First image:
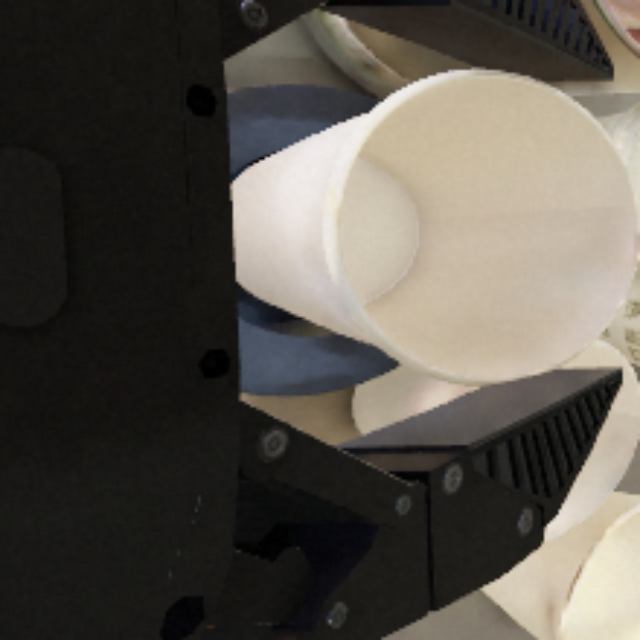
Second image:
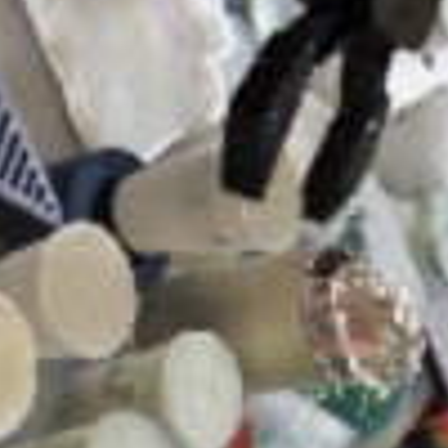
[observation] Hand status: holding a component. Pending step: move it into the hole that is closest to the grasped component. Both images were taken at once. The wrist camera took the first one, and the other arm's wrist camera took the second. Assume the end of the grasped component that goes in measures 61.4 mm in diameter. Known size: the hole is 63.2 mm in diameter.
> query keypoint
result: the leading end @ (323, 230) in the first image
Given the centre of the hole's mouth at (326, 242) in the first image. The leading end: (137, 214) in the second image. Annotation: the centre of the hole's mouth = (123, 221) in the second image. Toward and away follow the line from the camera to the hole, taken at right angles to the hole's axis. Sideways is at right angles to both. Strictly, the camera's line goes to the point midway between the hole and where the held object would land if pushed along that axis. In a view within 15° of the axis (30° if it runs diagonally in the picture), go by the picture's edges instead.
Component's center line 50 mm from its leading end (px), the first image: (409, 229)
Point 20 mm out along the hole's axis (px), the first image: (357, 246)
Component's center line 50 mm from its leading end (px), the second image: (201, 201)
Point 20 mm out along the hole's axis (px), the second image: (147, 216)
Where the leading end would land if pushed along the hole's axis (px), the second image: (128, 216)
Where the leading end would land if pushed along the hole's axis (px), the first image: (310, 229)

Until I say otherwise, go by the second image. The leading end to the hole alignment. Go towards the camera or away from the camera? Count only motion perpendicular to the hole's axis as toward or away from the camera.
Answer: Towards

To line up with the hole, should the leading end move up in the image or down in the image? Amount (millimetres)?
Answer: Down, 3 mm

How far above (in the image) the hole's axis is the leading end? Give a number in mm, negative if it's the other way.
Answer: 3

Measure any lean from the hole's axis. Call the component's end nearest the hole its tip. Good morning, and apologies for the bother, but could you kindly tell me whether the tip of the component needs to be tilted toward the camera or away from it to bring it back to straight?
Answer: Away

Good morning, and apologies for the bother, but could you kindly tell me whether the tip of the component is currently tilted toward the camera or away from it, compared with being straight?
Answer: Toward

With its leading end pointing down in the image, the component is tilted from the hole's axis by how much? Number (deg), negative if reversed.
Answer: -1
